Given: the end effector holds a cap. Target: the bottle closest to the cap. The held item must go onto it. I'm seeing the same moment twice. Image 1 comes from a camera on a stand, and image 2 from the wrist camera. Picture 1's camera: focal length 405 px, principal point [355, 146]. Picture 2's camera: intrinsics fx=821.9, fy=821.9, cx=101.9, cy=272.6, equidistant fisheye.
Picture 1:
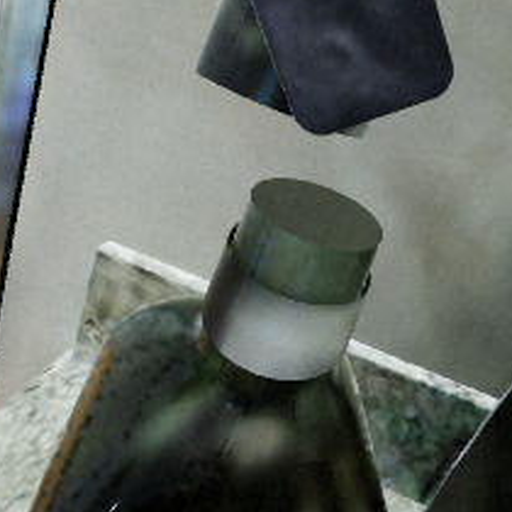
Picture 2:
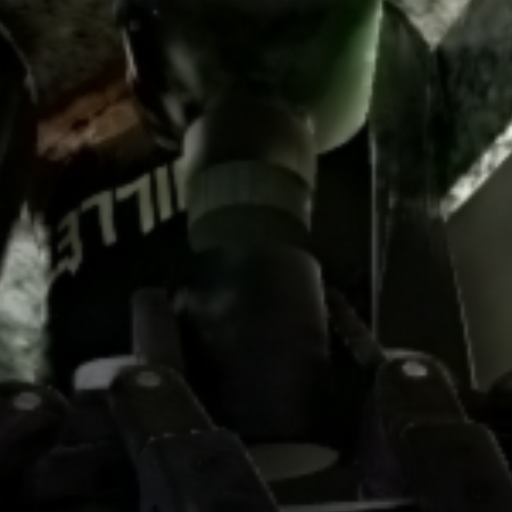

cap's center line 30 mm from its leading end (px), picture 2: [256, 426]
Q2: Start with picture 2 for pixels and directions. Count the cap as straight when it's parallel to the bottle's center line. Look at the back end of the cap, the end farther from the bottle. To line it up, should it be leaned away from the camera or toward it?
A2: Toward it
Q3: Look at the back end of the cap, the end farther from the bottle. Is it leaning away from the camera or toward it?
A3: Away
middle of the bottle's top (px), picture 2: [249, 238]
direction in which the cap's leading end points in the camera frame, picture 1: [-0.39, 0.92, 0.11]
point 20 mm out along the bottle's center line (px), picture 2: [247, 318]
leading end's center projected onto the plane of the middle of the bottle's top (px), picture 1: [252, 196]
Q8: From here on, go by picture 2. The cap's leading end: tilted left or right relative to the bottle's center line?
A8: left
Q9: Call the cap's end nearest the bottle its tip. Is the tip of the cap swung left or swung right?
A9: It's swung left.
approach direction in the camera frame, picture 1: [-0.35, 0.91, 0.24]
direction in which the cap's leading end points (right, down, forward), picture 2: [-0.02, -0.89, 0.46]
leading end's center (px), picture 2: [242, 280]
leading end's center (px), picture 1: [283, 103]
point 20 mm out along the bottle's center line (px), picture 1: [354, 117]
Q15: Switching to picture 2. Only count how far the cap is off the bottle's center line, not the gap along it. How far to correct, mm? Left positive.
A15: -1.2 mm
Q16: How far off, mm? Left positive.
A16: 1.2 mm
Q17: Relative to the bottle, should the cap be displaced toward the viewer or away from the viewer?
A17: Away from the viewer
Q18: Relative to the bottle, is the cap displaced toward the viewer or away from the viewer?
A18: Toward the viewer
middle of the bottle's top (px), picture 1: [319, 210]
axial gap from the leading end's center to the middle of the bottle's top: 1.86 cm
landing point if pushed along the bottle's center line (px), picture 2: [244, 203]
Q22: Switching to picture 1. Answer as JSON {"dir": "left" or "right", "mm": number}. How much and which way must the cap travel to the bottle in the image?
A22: {"dir": "right", "mm": 12.9}
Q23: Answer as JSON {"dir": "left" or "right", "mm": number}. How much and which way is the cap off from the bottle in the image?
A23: {"dir": "left", "mm": 12.9}
